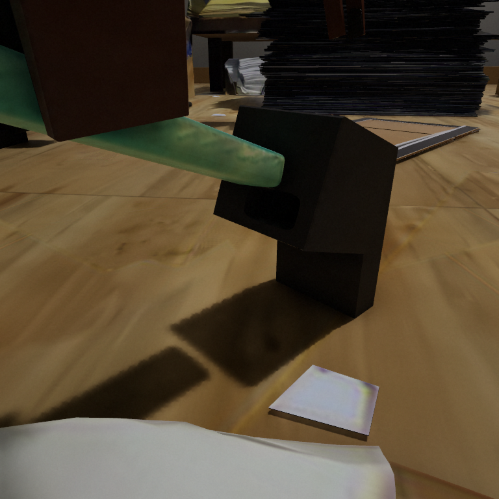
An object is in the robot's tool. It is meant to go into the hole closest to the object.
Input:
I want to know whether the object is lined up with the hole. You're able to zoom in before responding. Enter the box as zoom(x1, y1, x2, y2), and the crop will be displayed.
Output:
zoom(60, 0, 370, 310)
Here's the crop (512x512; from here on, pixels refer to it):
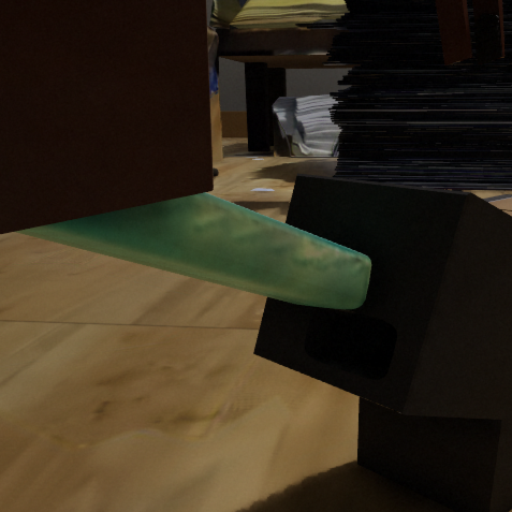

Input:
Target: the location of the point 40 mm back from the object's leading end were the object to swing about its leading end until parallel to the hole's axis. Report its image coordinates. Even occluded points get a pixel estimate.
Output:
[160, 233]

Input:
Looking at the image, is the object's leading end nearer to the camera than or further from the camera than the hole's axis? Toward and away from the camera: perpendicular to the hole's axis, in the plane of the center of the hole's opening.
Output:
Further

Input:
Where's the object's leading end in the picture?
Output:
[329, 280]

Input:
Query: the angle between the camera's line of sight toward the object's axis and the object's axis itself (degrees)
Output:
42°

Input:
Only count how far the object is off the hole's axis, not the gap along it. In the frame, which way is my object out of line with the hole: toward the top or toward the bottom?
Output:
top

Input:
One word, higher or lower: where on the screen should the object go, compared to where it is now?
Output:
lower

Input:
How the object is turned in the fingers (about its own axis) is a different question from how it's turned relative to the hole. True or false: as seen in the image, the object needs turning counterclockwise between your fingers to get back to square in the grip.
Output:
False

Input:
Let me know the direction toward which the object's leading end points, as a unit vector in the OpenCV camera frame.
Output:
[0.66, 0.05, 0.75]

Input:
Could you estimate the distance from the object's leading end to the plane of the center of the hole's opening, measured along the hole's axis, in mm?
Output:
3.2 mm

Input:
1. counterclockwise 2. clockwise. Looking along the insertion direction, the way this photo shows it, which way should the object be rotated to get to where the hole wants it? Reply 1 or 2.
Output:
2

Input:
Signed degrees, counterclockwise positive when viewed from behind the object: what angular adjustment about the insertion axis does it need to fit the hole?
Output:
-7

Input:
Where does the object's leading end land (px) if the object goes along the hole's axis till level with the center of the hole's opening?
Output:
[339, 283]

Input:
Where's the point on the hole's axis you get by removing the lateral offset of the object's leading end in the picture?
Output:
[337, 339]

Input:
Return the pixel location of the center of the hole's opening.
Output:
[347, 341]

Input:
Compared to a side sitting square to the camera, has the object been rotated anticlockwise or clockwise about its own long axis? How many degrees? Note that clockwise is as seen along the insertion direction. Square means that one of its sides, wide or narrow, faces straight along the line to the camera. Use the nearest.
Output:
Anticlockwise, 9°
